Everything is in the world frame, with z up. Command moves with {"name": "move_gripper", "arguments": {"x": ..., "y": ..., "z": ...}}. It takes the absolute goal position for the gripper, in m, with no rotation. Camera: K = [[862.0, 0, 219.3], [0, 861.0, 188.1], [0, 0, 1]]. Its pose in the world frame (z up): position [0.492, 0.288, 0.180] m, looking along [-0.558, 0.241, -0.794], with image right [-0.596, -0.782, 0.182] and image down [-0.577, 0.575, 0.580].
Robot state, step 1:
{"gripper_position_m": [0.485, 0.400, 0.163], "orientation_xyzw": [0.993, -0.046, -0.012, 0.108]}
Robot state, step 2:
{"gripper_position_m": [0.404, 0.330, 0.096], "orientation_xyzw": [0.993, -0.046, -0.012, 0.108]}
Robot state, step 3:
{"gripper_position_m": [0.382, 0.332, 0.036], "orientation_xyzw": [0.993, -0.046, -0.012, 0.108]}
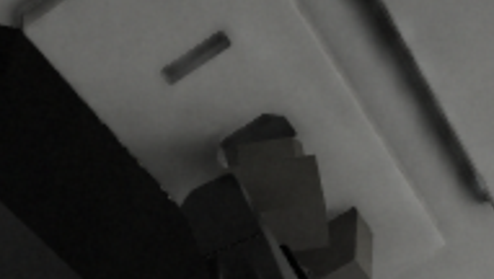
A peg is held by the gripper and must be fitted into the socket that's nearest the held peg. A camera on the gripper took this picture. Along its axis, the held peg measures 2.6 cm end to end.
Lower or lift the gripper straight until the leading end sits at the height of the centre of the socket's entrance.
{"name": "move_gripper", "arguments": {"x": 0.382, "y": 0.332, "z": 0.029}}
